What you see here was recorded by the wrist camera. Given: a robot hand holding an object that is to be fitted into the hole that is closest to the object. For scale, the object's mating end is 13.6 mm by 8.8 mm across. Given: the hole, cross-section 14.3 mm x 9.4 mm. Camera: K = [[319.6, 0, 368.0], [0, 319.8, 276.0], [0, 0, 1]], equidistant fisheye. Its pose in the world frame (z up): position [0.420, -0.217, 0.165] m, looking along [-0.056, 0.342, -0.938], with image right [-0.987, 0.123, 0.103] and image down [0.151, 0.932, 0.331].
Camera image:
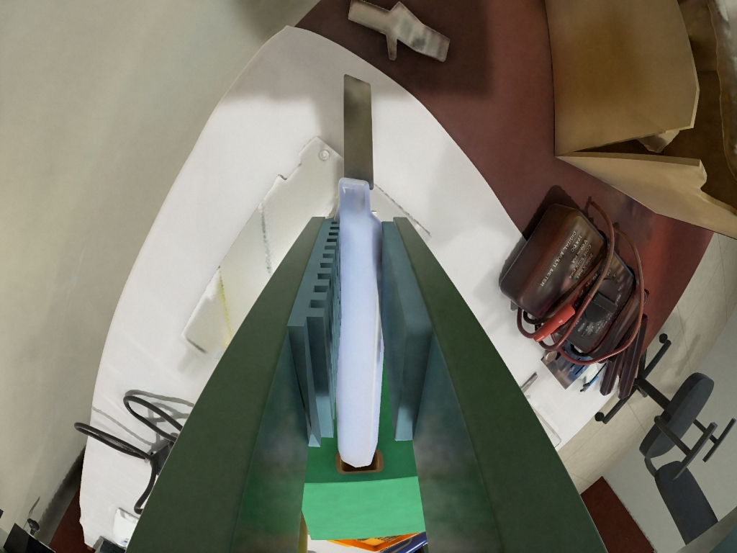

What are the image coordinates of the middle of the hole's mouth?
[359, 461]
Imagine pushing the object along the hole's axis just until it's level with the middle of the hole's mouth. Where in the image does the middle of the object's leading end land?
[358, 462]
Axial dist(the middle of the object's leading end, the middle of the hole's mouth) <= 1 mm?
yes
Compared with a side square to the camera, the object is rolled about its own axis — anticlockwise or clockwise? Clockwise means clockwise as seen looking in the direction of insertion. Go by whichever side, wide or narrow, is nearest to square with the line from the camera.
clockwise
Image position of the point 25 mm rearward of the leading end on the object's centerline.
[359, 413]
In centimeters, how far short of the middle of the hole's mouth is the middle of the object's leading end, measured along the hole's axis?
0.07 cm
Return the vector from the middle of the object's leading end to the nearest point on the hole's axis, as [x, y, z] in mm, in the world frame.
[-0.3, 0.0, -0.5]
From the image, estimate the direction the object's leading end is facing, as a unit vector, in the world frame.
[0.15, 0.99, 0.02]
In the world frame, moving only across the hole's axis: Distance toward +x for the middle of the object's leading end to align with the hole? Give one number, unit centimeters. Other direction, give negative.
-0.03
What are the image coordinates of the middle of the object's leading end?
[358, 461]
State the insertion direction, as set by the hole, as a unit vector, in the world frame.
[0.13, 0.99, 0.00]
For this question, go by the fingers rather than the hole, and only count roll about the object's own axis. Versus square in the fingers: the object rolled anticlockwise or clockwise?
clockwise
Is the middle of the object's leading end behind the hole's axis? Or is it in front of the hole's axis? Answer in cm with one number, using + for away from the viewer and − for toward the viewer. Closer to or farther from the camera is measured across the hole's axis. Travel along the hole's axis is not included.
-0.05
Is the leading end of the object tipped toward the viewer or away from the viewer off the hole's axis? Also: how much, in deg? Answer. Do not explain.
1.2° toward
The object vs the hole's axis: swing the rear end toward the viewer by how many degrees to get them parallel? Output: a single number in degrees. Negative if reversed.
1.2
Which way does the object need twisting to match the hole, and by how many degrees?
Counterclockwise, 9.5°
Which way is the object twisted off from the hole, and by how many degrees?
Clockwise, 9.5°
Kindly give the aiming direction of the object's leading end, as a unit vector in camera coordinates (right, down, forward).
[-0.03, 0.95, 0.31]
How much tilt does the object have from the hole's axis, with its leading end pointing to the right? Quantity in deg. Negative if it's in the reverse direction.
-0.9
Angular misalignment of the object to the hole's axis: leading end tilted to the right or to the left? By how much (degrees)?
0.9° left
